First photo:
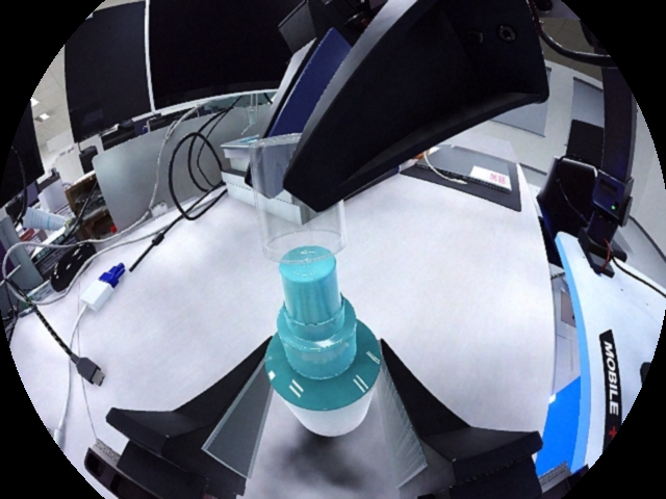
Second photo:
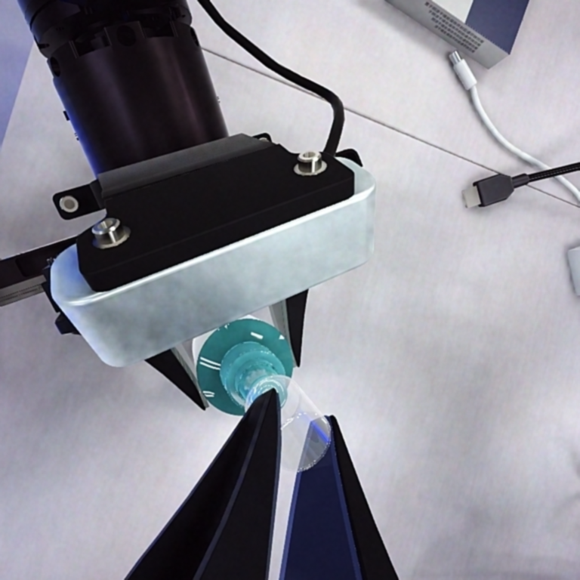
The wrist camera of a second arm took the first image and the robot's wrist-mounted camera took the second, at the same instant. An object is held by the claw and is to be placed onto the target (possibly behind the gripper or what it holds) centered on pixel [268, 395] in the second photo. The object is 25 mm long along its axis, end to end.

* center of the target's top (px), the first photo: (306, 261)
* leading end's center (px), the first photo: (304, 244)
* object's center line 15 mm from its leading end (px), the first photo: (296, 182)
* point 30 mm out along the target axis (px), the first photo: (293, 135)
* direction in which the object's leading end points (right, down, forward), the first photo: [0.07, 0.91, 0.40]
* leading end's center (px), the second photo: (273, 402)
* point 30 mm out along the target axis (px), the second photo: (290, 426)
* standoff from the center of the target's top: 3.9 mm
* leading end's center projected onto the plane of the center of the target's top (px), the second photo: (271, 399)
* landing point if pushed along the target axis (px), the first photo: (305, 257)
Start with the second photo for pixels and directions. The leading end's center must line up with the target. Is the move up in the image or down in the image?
up
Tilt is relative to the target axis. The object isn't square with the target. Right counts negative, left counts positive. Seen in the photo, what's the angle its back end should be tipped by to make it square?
7°
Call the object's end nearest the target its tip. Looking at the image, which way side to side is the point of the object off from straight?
Left
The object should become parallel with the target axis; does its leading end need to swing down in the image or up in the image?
down
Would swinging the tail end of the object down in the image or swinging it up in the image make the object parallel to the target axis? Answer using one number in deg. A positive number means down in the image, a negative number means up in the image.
-10
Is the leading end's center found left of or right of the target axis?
right
